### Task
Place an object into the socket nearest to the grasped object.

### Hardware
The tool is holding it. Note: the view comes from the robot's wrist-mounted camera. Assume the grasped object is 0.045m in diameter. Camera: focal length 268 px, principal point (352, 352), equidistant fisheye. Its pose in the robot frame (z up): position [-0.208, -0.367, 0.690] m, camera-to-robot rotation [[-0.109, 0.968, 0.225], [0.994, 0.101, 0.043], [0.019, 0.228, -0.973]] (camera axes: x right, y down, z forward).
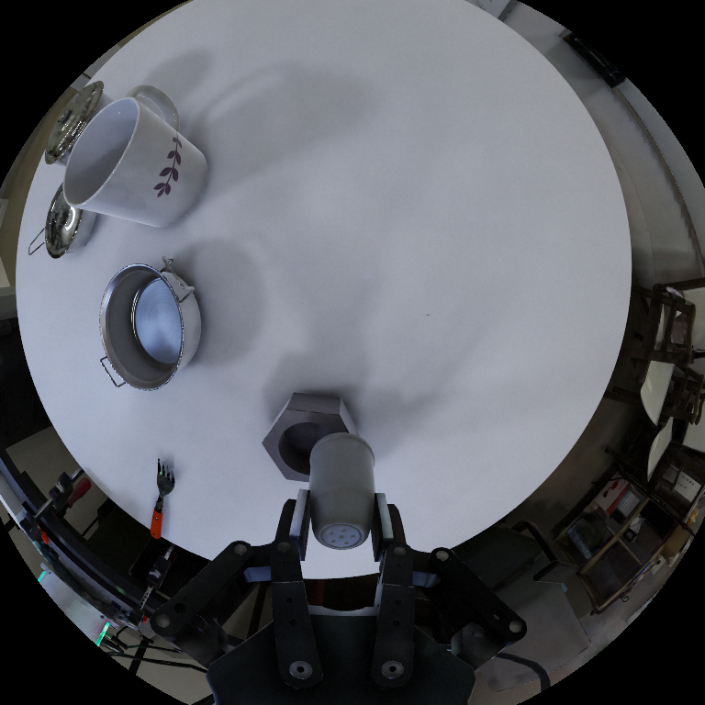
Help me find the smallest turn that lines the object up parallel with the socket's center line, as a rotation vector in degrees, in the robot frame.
[0, 2, 0]
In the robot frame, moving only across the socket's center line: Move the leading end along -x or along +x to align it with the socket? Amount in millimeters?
+x, 5.2 mm
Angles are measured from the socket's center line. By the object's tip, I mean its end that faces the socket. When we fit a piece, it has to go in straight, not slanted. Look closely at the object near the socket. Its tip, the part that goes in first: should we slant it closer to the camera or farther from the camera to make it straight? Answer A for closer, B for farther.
A
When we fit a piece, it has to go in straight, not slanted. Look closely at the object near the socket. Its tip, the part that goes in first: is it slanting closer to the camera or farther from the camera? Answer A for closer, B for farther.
B
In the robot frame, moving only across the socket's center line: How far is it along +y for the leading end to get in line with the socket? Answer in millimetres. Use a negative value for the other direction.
-24.2
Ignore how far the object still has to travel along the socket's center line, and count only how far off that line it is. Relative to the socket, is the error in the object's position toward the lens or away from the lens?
Toward the lens
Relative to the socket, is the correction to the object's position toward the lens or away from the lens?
Away from the lens
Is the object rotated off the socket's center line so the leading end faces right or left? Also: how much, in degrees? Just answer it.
0 degrees
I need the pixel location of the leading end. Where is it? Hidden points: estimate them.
(342, 459)
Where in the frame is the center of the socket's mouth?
(310, 450)
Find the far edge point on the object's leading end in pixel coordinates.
(338, 482)
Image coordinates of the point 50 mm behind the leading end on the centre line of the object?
(341, 508)
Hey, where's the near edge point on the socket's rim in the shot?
(312, 422)
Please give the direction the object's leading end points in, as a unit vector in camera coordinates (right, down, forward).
[-0.02, -0.20, 0.98]
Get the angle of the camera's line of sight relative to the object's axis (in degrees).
34 degrees
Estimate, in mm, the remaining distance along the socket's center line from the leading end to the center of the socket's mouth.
14.1 mm
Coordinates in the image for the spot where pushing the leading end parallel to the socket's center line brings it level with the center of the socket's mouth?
(342, 448)
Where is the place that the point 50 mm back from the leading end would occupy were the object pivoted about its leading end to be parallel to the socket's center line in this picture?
(341, 509)
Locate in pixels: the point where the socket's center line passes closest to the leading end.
(308, 461)
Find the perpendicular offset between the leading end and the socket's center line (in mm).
24.7 mm
